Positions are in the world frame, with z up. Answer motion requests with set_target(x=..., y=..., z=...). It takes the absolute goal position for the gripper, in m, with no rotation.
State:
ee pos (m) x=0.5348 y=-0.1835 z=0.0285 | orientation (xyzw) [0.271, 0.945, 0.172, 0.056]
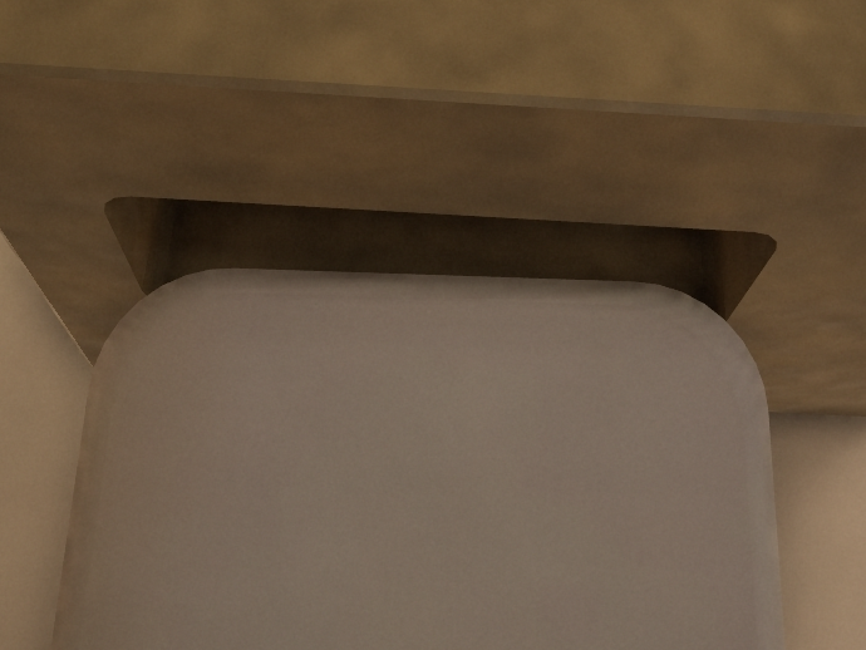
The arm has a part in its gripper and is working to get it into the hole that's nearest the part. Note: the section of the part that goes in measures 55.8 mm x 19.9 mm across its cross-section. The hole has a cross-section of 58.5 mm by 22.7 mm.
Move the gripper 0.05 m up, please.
set_target(x=0.5348, y=-0.1835, z=0.0785)
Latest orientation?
[0.271, 0.945, 0.172, 0.056]
